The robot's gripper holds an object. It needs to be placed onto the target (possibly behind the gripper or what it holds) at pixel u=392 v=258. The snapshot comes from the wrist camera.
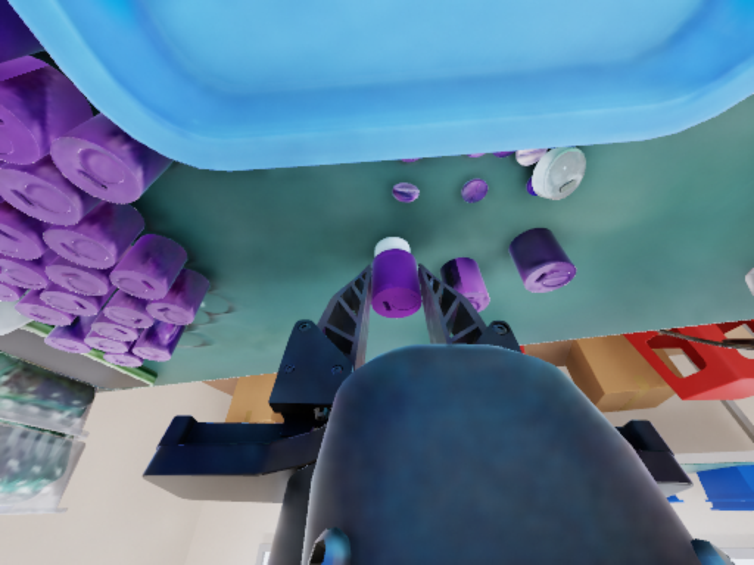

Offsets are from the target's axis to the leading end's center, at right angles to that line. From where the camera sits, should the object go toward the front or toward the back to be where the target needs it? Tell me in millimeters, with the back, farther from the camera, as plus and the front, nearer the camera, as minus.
+2.5 mm
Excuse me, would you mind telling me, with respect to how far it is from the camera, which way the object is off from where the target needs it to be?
Too near the camera
